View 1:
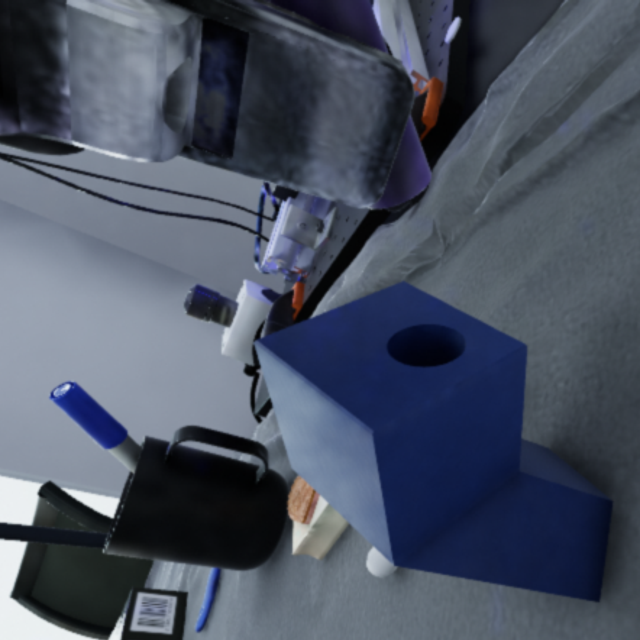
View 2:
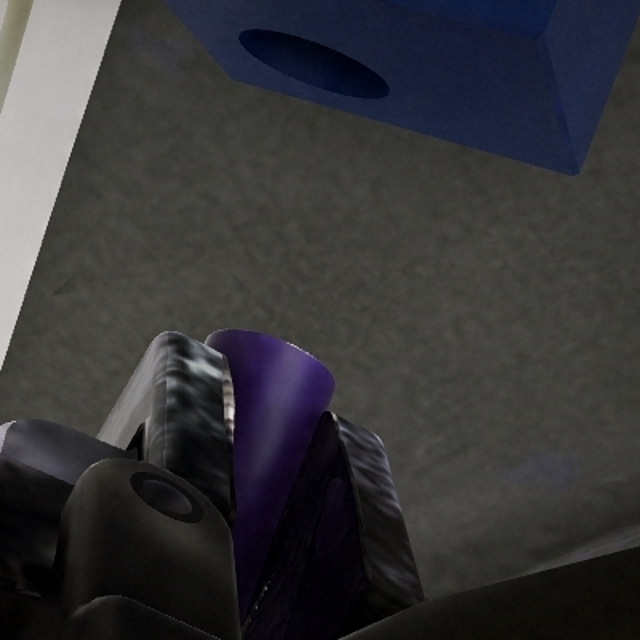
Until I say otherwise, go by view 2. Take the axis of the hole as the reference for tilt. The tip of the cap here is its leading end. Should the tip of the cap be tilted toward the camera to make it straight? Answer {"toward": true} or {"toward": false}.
{"toward": true}
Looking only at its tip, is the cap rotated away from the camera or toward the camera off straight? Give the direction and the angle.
Away from the camera, 18.3°
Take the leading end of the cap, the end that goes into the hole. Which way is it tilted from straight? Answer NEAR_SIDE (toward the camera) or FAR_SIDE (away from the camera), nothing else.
FAR_SIDE
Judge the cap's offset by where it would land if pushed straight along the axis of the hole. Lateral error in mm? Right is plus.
7 mm
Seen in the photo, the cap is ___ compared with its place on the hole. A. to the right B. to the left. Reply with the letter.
A
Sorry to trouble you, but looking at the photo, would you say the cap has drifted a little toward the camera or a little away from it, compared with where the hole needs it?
toward
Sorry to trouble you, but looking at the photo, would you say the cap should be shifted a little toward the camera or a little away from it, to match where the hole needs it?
away
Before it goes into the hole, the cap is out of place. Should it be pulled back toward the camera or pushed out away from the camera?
Pushed out
